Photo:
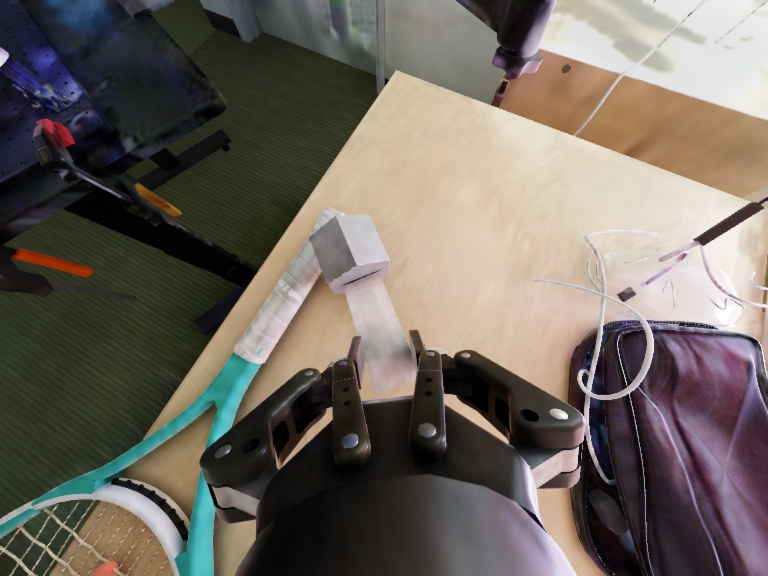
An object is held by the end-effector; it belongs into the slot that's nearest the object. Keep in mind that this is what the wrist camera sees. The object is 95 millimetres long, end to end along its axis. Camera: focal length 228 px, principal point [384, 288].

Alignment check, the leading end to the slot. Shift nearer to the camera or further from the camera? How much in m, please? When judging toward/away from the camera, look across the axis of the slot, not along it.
Can't tell exactly from this view: probably between 0.0030 m nearer and 0.0100 m further. A closer look or another angle would help.
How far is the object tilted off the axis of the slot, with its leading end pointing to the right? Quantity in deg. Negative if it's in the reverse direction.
2.8
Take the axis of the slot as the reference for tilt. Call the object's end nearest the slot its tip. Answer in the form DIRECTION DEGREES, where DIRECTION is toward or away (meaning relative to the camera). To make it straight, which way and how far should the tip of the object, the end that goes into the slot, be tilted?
toward 14.6
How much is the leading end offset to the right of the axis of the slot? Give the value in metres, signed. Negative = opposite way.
-0.0001
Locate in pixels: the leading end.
[361, 280]
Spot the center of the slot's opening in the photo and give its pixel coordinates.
[360, 278]
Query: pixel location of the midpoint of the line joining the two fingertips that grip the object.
[387, 344]
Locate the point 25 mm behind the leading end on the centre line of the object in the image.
[369, 303]
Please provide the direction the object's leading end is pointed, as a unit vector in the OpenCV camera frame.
[-0.33, -0.82, 0.47]
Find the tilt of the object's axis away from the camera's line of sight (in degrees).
58.2
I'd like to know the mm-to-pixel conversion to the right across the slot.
1.1
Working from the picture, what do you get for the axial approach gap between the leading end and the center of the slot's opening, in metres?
0.0025
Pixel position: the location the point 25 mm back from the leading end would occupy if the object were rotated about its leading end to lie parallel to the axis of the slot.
[371, 304]
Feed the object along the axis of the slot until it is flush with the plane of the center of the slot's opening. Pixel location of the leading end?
[360, 278]
